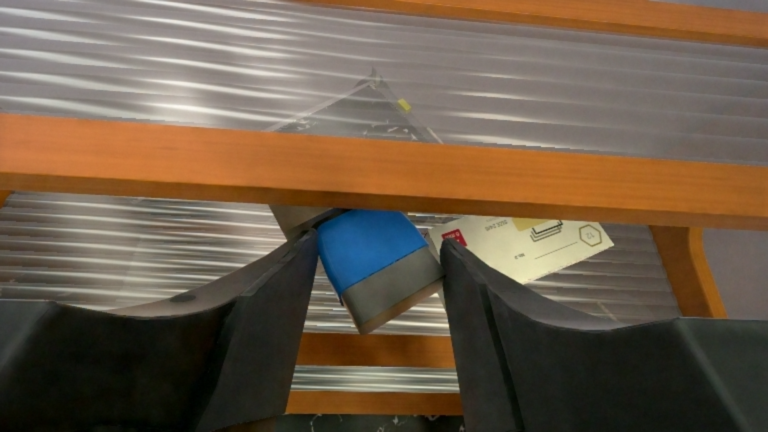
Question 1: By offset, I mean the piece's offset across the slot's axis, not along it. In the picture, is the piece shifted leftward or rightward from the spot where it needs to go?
It's shifted leftward.
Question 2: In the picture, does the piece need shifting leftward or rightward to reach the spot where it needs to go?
It needs shifting rightward.
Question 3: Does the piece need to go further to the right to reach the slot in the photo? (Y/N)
Y
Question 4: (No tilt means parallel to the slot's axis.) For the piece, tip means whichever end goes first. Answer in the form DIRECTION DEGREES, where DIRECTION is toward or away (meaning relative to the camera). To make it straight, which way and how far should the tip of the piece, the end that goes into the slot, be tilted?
toward 10
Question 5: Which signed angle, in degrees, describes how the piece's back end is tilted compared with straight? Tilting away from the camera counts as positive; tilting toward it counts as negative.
-10°
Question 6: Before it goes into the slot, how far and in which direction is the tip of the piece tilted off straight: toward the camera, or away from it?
10° away from the camera
